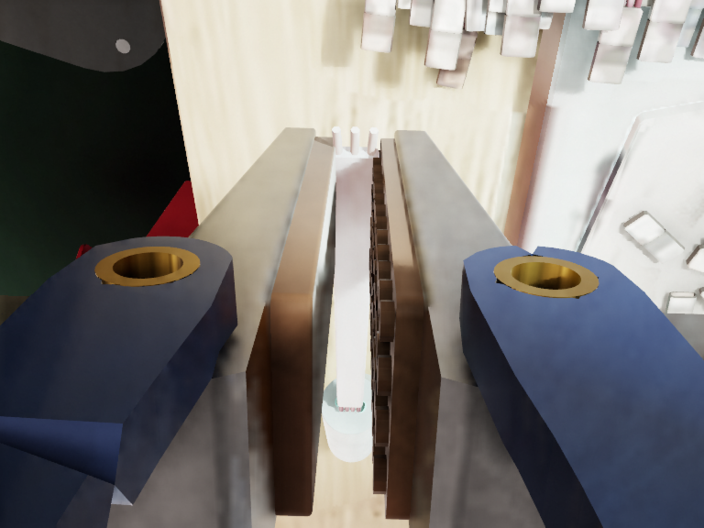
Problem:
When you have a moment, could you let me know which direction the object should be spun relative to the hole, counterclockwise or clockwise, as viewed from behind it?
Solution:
Clockwise
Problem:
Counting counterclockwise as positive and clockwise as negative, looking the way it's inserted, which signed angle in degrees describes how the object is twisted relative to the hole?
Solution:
13°
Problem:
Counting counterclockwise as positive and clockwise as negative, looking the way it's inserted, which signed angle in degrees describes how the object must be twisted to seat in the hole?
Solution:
-13°
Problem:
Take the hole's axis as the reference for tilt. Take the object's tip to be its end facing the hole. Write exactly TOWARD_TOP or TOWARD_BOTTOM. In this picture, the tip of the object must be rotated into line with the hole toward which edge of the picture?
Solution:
TOWARD_TOP
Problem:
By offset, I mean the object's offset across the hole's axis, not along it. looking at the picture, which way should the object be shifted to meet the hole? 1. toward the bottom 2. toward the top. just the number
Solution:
2
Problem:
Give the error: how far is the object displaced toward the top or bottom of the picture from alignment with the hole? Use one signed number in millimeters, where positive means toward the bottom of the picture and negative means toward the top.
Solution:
+2 mm
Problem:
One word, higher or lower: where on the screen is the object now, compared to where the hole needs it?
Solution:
lower
